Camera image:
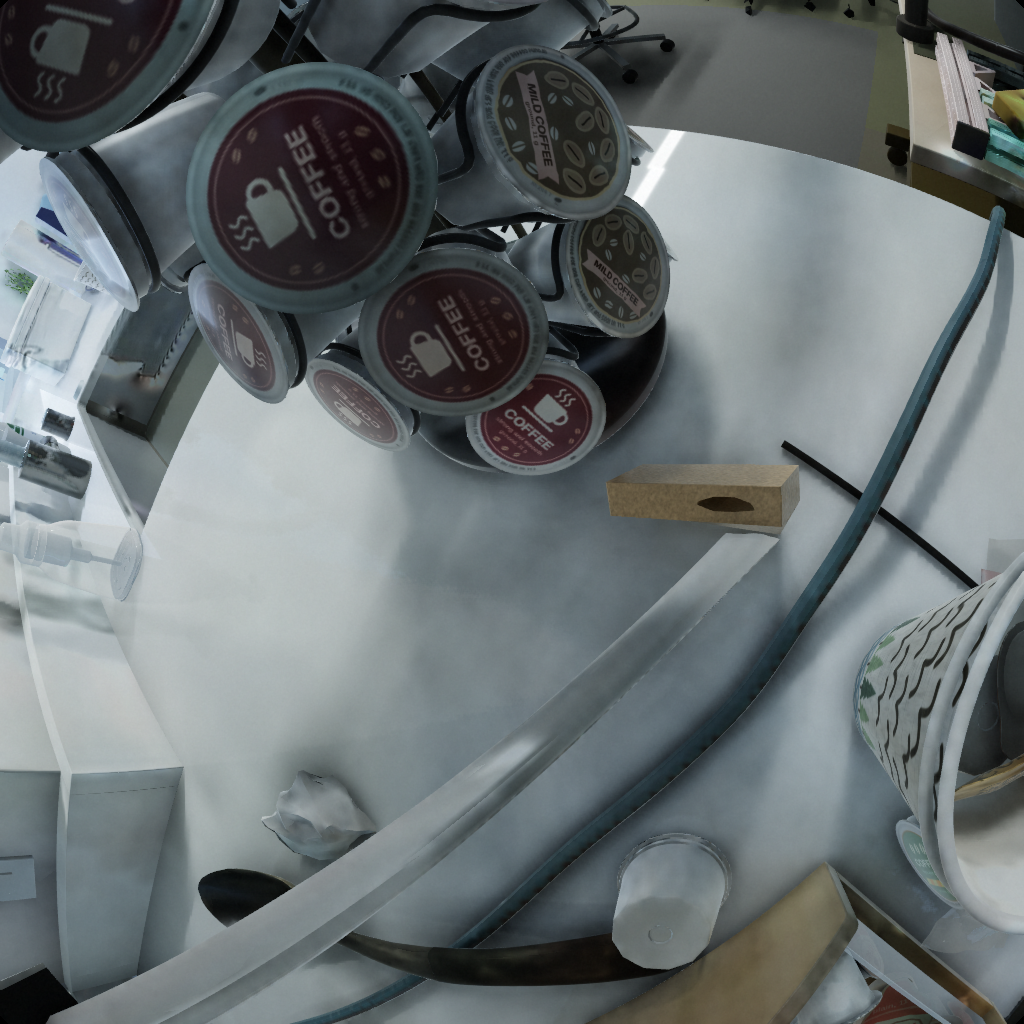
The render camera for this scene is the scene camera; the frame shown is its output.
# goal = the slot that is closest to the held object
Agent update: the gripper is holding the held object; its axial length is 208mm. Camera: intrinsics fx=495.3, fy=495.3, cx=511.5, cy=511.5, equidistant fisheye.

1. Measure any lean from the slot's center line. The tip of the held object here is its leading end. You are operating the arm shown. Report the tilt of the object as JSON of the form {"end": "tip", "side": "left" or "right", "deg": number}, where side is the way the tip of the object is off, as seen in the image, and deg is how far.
{"end": "tip", "side": "left", "deg": 3}
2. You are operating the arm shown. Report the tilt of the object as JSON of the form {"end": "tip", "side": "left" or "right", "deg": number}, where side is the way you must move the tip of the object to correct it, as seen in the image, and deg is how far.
{"end": "tip", "side": "right", "deg": 3}
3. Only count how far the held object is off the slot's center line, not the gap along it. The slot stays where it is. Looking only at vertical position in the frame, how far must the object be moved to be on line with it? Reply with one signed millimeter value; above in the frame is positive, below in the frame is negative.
+5.3 mm
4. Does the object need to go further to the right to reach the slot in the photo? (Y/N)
N
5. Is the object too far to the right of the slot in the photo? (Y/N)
Y
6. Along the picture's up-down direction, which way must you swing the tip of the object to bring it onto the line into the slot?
Upward
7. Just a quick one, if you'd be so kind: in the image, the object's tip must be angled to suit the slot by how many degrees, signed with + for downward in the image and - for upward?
-3°
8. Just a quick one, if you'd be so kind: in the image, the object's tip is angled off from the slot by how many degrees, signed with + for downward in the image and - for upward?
+3°
